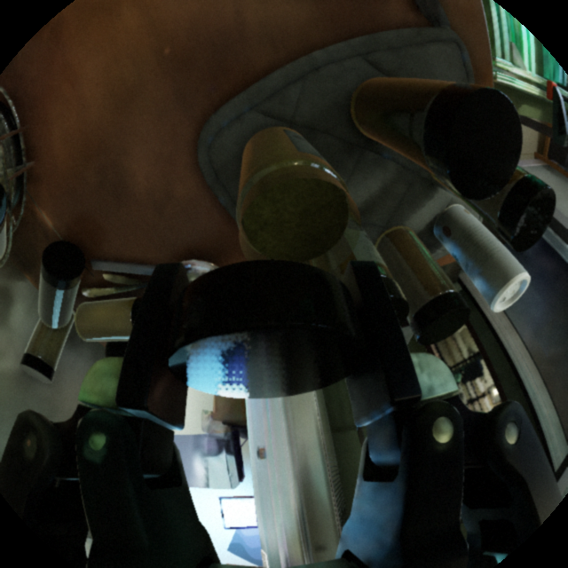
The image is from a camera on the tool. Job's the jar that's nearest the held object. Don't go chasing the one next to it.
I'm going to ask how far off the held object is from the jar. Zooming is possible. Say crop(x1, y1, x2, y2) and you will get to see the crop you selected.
crop(120, 110, 430, 420)
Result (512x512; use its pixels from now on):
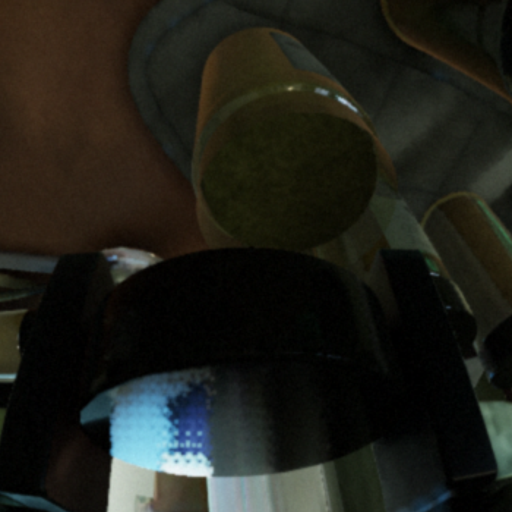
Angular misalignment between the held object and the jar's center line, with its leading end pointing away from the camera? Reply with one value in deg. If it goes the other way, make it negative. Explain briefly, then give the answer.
If it were straight, the held object would be seen about 55° from end-on
It's seen about 59° from end-on
Its rear end leans 59 - 55 = 4° further from the camera, so its leading end points nearer to the camera
Answer: -4
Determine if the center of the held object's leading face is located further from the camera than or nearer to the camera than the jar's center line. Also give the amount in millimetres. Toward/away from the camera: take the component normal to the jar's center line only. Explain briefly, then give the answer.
Leading end at (238,353), jar at (293,185)
Gap along the axis ≈ 37.4 mm
Pushed straight on, it lands at (229,208)
Its miss has a component of 12.6 px further from the camera
Scale that way ≈ 3.92 px/mm
Offset = 12.6 / 3.92 = 3.2 mm
Answer: further, 3.2 mm
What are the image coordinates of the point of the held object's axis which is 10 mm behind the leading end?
(242,415)
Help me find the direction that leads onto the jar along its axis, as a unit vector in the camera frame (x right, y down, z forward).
[-0.11, -0.71, 0.69]
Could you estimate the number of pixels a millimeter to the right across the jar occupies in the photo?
4.7
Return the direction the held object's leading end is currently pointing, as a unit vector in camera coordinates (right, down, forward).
[-0.10, -0.76, 0.64]
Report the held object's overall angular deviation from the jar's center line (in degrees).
4 degrees
